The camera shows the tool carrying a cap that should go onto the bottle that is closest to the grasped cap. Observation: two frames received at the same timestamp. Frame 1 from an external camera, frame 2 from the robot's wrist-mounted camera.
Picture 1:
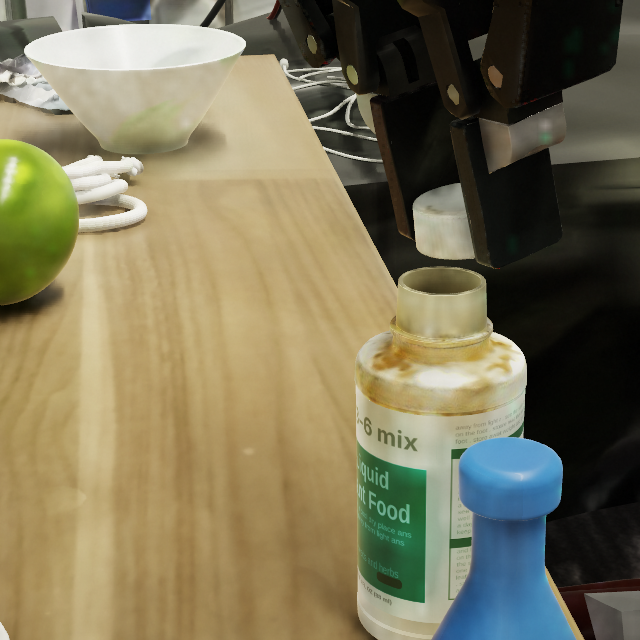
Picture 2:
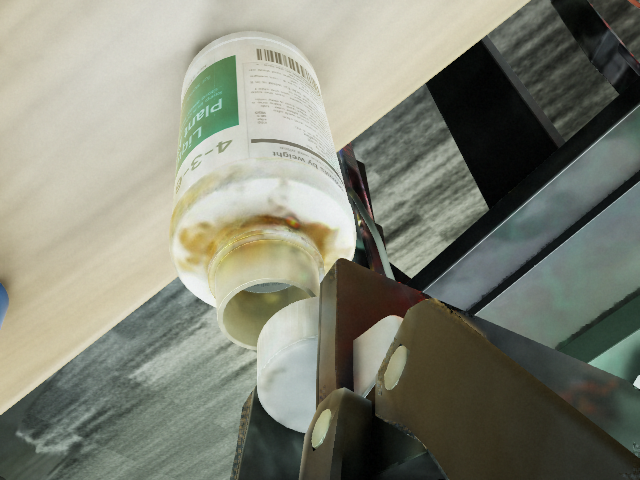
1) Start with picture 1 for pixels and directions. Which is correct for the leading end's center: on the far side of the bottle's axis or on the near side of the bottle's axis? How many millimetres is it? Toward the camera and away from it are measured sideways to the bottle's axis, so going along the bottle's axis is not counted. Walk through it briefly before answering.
Picture 1: leading end at [471, 241], bottle at [442, 280]
Picture 2: leading end at [325, 347], bottle at [270, 316]
Let g be the gap along the axis, d the offset away from picture 1's camera, and s the offset to the right in picture 1
s ≈ 7.0 mm
In picture 1 it looks 9.6 mm out along the axis: 0.94 g + 0.33 d = 9.6
In picture 2 it looks 10.4 mm across the axis (right is positive): 0.89 d + 0.46 s = 10.4
Solving: g = 7.4 mm, d = 8.1 mm
Answer: far side, 8.1 mm
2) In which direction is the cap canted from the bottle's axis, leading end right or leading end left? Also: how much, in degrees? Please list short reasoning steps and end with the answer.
Leading end at [471, 241]
10 mm back along its center line: [466, 202]
If it were straight, that would be at [472, 201]
The difference has a component of 5.2 px left
At about 4.14 px/mm, that's 5.2 / 4.14 = 1.3 mm
Its back end leans asin(1.3 / 10) = 7° that way, so its leading end points right
Answer: right, 7°
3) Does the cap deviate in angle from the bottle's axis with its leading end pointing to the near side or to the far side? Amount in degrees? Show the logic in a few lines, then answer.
If it were straight, the cap would be seen about 72° from end-on
It's seen about 71° from end-on
Its back end leans 72 - 71 = 1° to the near side, so its leading end points to the far side
Answer: far side, 1°
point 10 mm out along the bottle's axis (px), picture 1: [442, 240]
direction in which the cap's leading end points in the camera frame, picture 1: [0.14, 0.92, 0.36]
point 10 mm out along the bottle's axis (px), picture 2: [273, 354]
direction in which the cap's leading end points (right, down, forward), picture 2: [-0.04, -0.56, 0.82]
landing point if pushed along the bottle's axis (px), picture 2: [321, 320]
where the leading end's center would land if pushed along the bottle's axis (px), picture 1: [470, 269]
